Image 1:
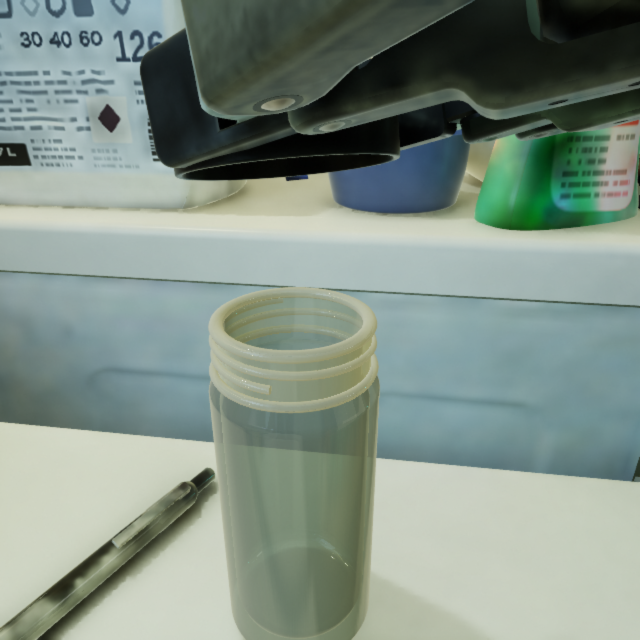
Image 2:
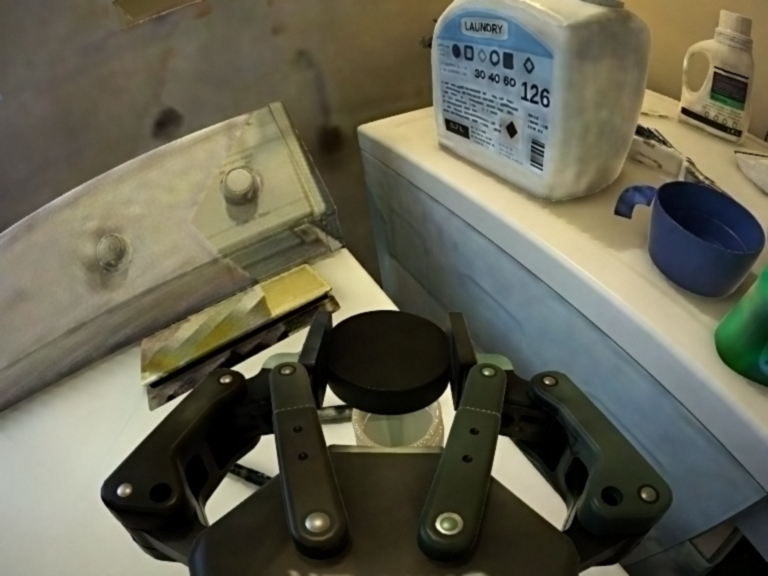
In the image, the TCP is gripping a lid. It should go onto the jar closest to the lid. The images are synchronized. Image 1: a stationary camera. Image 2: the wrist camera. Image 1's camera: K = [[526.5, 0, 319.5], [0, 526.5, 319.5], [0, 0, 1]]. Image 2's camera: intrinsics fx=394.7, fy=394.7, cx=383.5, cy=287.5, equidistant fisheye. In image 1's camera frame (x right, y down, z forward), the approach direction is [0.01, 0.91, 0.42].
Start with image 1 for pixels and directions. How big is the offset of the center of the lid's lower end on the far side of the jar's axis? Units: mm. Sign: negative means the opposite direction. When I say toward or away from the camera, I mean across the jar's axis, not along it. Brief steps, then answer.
Image 1: leading end at [289, 169], jar at [293, 314]
Image 2: leading end at [387, 369], jar at [396, 412]
Let g be the gap along the axis, d the offset away from image 1's camera, and s the offset to the right in image 1
s ≈ 0.1 mm
In image 1 it looks 33.7 mm out along the axis: 0.91 g + 0.41 d = 33.7
In image 2 it looks 0.1 mm across the axis (right is positive): 0.85 d + 0.53 s = 0.1
Solving: g = 37.0 mm, d = 0.1 mm
So: +0.1

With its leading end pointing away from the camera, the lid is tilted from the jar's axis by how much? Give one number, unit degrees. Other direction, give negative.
-13

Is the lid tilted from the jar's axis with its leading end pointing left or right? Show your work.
Leading end at [289, 169]
10 mm back along its center line: [284, 123]
If it were straight, that would be at [287, 123]
The difference has a component of 3.1 px left
At about 4.44 px/mm, that's 3.1 / 4.44 = 0.7 mm
Its rear end leans asin(0.7 / 10) = 4° that way, so its leading end points right
So: right

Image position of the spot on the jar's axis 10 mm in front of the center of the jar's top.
[292, 278]

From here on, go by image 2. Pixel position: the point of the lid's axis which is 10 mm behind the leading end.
[387, 351]

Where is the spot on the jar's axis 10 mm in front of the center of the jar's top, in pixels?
[393, 402]

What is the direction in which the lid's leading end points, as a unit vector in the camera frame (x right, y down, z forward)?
[-0.01, 0.86, 0.51]

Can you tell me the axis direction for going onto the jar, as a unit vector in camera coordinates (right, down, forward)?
[0.12, 0.73, 0.67]

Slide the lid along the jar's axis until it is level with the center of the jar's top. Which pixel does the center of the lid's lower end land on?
[396, 412]

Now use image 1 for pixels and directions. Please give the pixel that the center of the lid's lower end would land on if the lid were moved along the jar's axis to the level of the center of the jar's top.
[293, 314]

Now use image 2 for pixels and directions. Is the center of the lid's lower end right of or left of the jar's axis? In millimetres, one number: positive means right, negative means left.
+0.1
